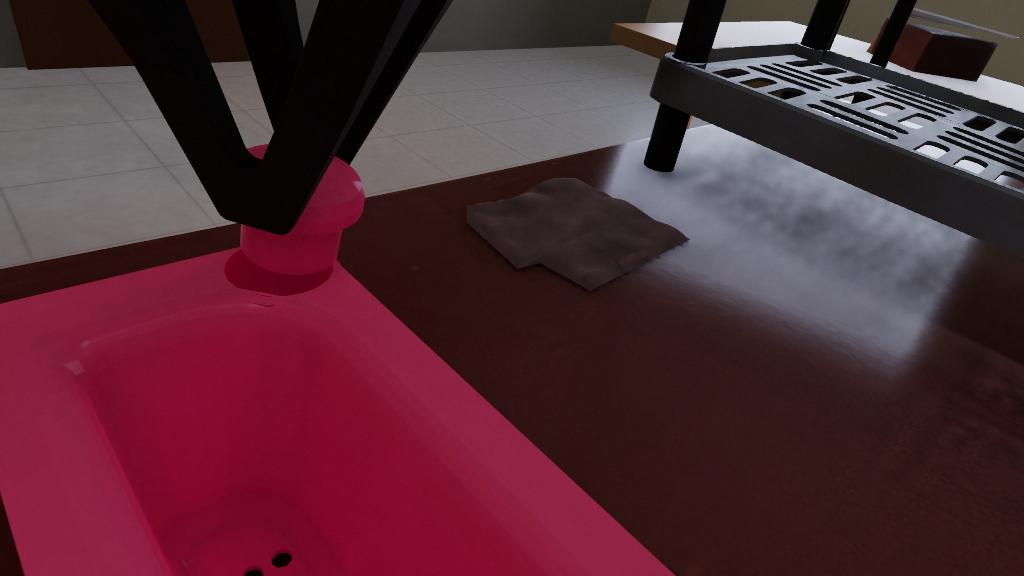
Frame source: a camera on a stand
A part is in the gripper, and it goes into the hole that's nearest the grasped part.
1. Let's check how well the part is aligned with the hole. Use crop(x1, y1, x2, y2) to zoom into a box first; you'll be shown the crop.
crop(150, 140, 370, 360)
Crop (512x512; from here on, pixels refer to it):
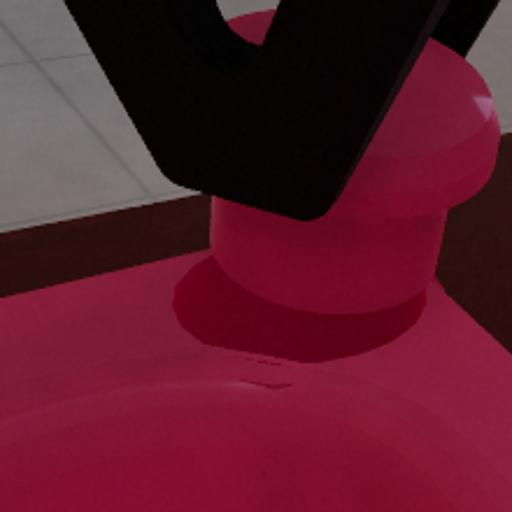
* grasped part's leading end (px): [326, 247]

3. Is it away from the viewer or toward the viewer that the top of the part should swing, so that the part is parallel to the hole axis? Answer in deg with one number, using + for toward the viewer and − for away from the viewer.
-5

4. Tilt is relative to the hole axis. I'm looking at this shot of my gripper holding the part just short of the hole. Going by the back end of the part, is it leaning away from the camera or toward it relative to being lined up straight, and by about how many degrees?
Toward the camera, 5°
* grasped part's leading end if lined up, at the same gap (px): [301, 271]

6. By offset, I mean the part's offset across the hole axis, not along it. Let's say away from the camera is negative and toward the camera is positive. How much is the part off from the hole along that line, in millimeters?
-4.4 mm

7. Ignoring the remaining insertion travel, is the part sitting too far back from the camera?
Yes.
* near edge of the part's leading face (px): [329, 314]
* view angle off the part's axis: 54°
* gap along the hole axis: 2.9 mm
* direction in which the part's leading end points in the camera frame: [-0.31, 0.77, 0.56]
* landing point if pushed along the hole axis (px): [327, 271]

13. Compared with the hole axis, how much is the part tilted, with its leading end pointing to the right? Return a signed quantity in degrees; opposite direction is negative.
-7

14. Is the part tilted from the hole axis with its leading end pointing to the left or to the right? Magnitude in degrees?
7° left
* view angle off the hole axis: 57°
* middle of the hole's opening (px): [303, 295]
